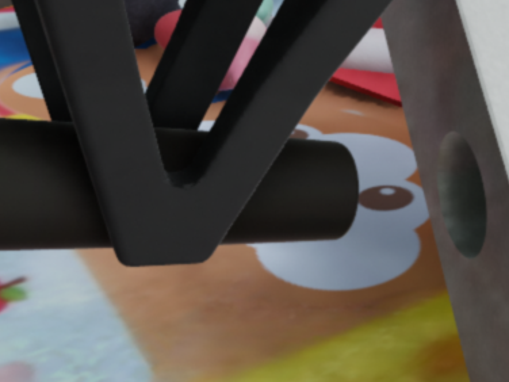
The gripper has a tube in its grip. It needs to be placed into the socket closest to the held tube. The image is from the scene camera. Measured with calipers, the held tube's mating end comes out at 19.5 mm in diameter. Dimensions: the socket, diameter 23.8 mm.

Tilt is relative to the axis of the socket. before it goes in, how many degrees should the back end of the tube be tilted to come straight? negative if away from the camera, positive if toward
-15°

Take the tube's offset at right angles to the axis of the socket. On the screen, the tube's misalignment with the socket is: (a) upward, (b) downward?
(a) upward

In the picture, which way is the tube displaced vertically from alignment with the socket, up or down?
Up

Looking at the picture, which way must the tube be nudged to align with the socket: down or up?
Down

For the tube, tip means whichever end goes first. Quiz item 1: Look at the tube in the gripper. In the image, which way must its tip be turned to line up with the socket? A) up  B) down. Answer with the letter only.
A
